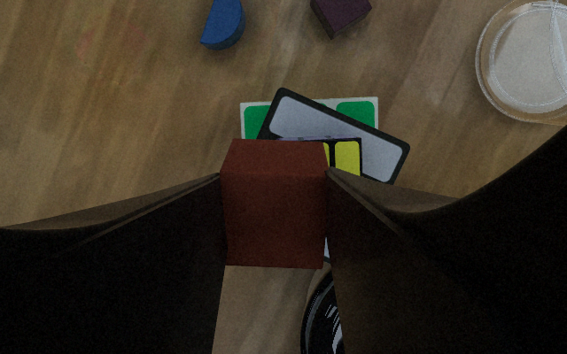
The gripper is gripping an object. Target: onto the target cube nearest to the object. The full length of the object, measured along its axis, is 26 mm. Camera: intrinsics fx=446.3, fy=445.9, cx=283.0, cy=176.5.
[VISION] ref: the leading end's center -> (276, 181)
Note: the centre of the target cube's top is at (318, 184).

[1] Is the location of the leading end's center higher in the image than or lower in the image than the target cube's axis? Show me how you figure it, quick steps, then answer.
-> Leading end at (276, 181), target cube at (318, 184)
Gap along the axis ≈ 12.6 mm
Pushed straight on, it lands at (277, 176)
Its miss has a component of 8.5 px toward the top of the picture
Scale that way ≈ 3.1 px/mm
Offset = 8.5 / 3.1 = 2.7 mm
Answer: higher
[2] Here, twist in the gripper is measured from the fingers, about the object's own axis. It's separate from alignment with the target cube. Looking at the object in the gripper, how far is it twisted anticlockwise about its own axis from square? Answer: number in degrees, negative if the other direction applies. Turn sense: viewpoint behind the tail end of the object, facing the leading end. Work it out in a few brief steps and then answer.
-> Across its leading end, its midline runs from (232, 179) to (320, 183)
Square in the fingers, that would run from (232, 183) to (320, 179)
So it's rolled about 6° clockwise
Answer: -6
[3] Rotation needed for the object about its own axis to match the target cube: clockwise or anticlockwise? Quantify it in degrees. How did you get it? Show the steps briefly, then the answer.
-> Across its leading end, its midline runs from (232, 179) to (320, 183)
Matched to the target cube, that would run from (232, 183) to (320, 179)
So it's rolled about 6° clockwise
Answer: 6° anticlockwise
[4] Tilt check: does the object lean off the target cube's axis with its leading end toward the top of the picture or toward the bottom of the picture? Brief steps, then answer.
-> Leading end at (276, 181)
20 mm back along its center line: (274, 212)
If it were straight, that would be at (273, 193)
The difference has a component of 19.8 px toward the bottom of the picture
At about 3.96 px/mm, that's 19.8 / 3.96 = 5.0 mm
Its tail end leans asin(5.0 / 20) = 14° that way, so its leading end points toward the top of the picture
Answer: up
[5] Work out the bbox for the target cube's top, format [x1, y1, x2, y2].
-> [271, 137, 364, 230]
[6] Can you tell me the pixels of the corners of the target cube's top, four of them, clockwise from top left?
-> (271, 142), (362, 137), (364, 226), (275, 230)
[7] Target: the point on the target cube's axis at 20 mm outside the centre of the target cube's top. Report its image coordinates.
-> (322, 195)
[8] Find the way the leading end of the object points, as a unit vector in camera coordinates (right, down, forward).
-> [0.01, -0.37, 0.93]
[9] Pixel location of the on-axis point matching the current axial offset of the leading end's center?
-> (320, 191)
